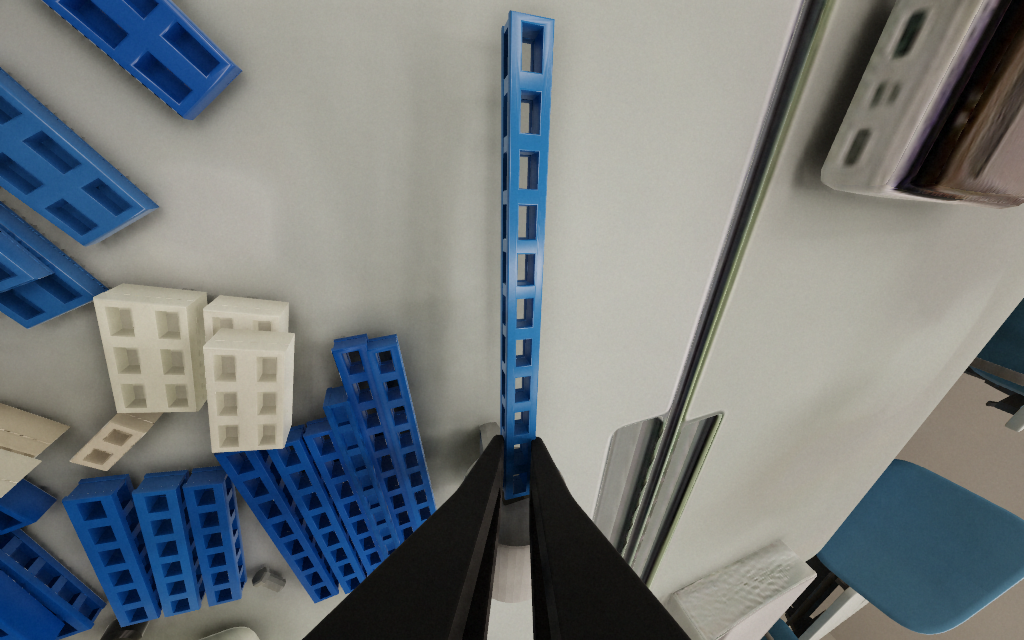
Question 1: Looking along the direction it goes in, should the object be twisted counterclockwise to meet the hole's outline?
Yes.
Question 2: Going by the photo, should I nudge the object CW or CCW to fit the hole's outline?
Nudge it 4° CCW.
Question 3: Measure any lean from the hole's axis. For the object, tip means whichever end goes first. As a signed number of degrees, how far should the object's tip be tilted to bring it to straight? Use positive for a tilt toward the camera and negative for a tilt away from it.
-7°
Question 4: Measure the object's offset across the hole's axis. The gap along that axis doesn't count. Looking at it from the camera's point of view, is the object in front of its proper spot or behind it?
front
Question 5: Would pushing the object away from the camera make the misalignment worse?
No
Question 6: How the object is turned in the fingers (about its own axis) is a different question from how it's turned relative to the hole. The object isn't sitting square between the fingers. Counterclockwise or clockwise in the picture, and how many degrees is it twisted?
Counterclockwise, 19°
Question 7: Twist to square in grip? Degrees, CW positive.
+19°
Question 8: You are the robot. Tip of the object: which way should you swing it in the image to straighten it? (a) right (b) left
b
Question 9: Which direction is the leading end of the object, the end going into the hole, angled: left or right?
right
